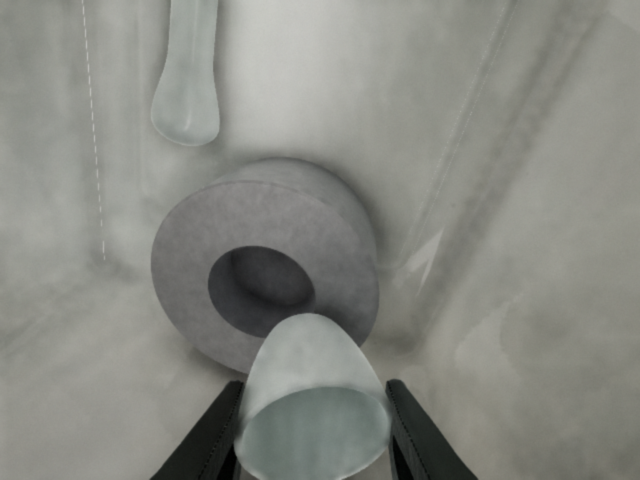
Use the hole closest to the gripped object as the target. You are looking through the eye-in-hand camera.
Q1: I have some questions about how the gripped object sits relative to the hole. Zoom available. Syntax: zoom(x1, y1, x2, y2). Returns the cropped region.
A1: zoom(180, 80, 520, 420)
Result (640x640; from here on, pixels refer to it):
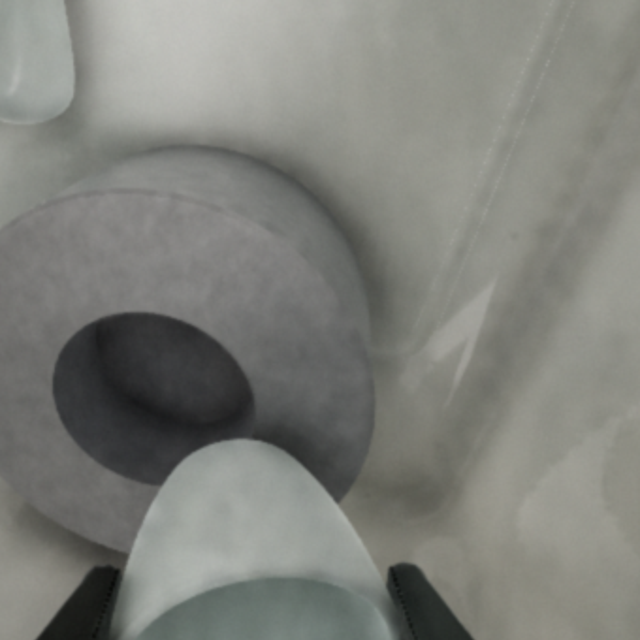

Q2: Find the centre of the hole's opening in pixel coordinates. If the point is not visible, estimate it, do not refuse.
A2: (152, 405)

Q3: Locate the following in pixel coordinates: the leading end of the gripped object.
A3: (234, 491)

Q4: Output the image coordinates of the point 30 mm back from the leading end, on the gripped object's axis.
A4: (252, 629)

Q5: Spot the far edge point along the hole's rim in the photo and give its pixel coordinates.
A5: (129, 479)

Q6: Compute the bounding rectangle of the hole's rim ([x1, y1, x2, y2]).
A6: [52, 312, 254, 486]

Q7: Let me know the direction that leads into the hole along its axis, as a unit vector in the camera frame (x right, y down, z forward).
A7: [0.13, -0.42, 0.90]

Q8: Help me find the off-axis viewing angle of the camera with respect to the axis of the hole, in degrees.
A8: 39°

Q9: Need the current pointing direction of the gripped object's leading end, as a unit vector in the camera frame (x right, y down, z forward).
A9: [-0.14, -0.42, 0.90]

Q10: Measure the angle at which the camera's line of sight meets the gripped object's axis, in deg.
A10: 43°

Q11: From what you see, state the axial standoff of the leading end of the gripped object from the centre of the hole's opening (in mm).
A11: 4.9 mm

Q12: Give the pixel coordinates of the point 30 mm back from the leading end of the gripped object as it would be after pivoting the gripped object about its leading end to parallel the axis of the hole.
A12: (201, 629)

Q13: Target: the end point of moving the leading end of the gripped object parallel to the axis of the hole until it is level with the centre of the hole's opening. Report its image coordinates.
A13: (238, 475)

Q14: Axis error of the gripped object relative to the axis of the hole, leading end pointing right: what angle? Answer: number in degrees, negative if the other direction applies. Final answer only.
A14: -14

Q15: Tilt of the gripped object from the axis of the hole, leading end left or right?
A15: left

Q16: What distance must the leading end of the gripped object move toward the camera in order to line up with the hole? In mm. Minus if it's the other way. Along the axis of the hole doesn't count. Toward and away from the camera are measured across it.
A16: 9.5
